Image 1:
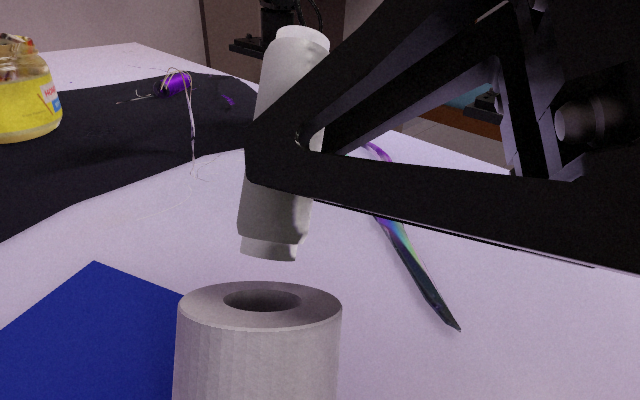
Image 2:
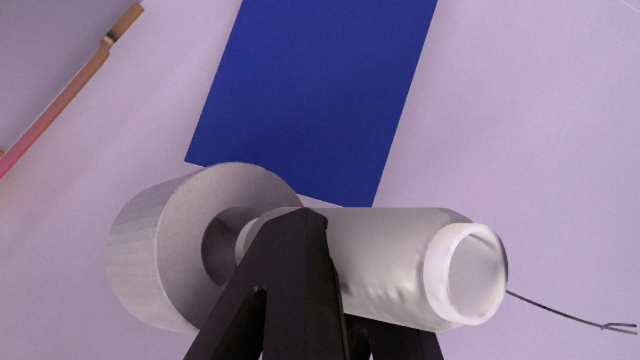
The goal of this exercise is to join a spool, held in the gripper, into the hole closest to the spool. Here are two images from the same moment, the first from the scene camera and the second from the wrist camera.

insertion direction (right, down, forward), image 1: [-0.06, 1.00, 0.00]
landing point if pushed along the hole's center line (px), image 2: (240, 251)
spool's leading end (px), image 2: (264, 250)
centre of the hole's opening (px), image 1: (263, 299)
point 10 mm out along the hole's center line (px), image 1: (265, 260)
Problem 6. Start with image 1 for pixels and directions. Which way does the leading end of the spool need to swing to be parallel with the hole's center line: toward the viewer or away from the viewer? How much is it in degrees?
away, 2 degrees
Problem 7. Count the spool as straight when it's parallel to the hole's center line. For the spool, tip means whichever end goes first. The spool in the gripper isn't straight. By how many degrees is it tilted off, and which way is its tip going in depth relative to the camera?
2°, tip toward the camera
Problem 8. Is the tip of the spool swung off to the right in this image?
No.
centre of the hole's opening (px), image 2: (241, 249)
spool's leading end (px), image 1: (267, 256)
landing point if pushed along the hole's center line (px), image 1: (264, 299)
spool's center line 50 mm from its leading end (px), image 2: (435, 269)
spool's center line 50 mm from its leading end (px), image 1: (298, 68)
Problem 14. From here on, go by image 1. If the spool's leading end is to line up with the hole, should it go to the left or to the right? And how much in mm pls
left, 0.4 mm
